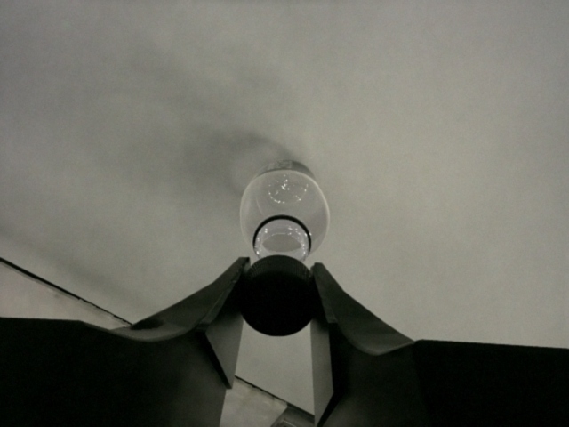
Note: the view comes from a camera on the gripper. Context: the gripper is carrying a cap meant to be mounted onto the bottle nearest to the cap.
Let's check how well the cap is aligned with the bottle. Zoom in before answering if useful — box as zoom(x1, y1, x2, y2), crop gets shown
zoom(190, 190, 350, 350)
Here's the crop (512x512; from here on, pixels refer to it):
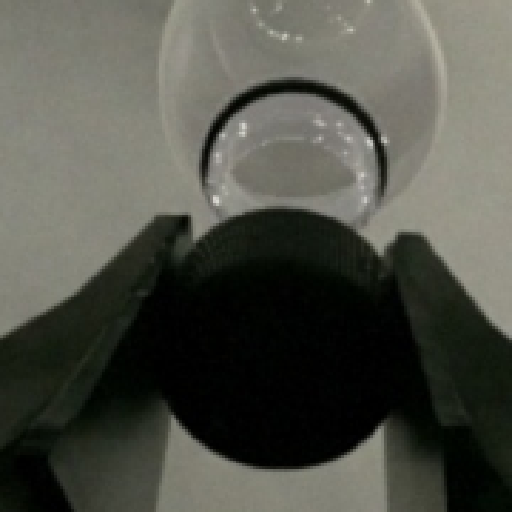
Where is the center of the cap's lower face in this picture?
x=283, y=309
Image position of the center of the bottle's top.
x=291, y=208
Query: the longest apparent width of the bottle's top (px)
164
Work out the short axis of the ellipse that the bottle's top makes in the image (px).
149
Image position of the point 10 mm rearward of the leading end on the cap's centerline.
x=279, y=354
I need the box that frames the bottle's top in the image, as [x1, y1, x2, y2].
[209, 131, 373, 282]
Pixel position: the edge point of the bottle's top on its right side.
x=373, y=214
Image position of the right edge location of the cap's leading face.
x=397, y=317
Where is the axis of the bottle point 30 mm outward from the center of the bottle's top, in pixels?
x=284, y=312
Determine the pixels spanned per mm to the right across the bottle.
6.6
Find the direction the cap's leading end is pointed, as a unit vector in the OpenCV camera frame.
[0.03, -0.34, 0.94]
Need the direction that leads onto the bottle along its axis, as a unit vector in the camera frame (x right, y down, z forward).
[0.02, -0.30, 0.95]
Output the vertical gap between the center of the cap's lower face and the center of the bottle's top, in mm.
22.6
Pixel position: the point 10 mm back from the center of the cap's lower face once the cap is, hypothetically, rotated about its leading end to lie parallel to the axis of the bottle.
x=280, y=351
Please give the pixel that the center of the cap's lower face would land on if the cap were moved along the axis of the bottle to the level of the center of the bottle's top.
x=288, y=231
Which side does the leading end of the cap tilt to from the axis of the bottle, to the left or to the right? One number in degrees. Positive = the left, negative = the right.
-1
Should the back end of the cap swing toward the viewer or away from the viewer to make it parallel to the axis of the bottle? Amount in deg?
2° toward
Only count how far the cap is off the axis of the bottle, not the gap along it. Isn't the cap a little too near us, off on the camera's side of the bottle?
No
